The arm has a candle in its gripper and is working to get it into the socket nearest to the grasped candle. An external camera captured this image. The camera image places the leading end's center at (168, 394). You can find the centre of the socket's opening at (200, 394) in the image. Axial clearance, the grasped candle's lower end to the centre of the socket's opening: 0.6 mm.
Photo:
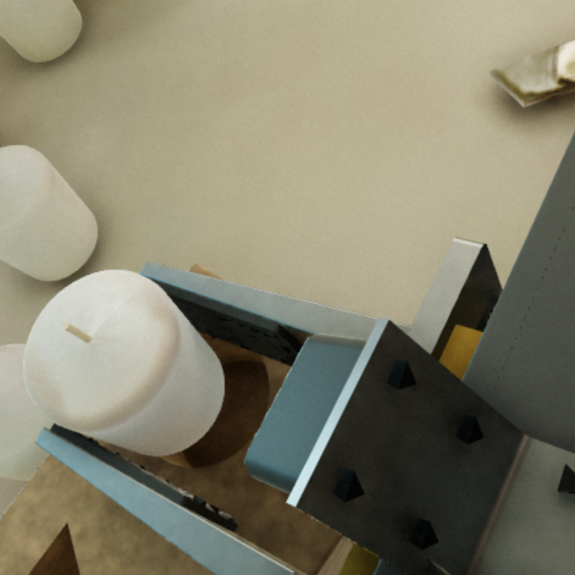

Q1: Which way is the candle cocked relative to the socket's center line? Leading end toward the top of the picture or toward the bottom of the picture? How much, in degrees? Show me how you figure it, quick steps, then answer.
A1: Leading end at (168, 394)
50 mm back along its center line: (68, 325)
If it were straight, that would be at (68, 330)
The difference has a component of 4.9 px toward the top of the picture
At about 4.49 px/mm, that's 4.9 / 4.49 = 1.1 mm
Its tail end leans asin(1.1 / 50) = 1° that way, so its leading end points toward the bottom of the picture
Answer: down, 1°
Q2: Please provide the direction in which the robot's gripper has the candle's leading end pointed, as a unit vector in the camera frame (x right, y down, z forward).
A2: [0.29, 0.41, 0.86]
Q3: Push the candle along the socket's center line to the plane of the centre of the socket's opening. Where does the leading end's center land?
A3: (169, 395)
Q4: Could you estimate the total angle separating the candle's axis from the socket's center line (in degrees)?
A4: 1°
